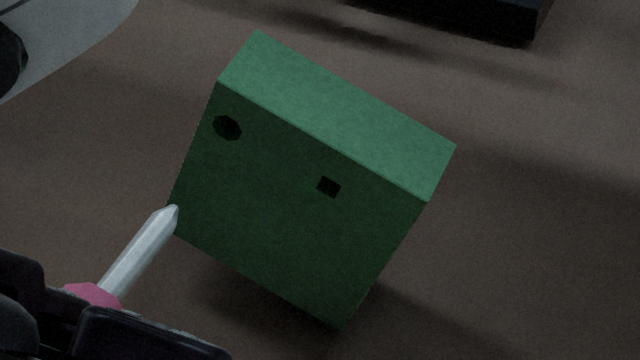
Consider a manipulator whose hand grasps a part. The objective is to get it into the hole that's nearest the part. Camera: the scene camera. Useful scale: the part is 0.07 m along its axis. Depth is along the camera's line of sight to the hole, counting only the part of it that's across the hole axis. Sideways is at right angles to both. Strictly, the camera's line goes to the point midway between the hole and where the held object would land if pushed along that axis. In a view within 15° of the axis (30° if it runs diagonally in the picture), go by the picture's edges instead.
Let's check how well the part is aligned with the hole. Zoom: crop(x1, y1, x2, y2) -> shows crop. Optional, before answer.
crop(60, 80, 320, 340)
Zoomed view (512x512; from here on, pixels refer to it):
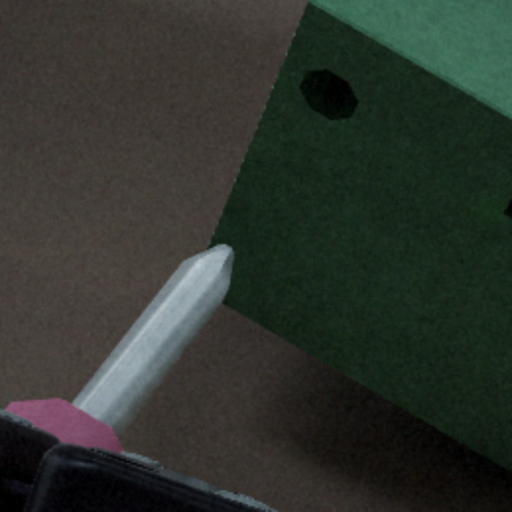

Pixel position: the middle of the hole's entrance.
[328, 94]

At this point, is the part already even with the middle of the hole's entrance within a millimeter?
No

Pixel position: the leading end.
[226, 250]

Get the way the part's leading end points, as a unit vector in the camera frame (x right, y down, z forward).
[0.36, -0.56, 0.74]

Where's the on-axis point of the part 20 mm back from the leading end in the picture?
[157, 340]

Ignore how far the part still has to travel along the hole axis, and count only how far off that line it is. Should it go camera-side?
Yes.

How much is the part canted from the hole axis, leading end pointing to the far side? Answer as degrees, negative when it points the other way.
4.3

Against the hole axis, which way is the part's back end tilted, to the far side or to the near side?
Near side

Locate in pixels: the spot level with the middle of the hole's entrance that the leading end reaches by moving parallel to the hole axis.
[329, 109]

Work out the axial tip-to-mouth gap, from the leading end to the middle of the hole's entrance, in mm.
32

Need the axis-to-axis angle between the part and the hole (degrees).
4.4
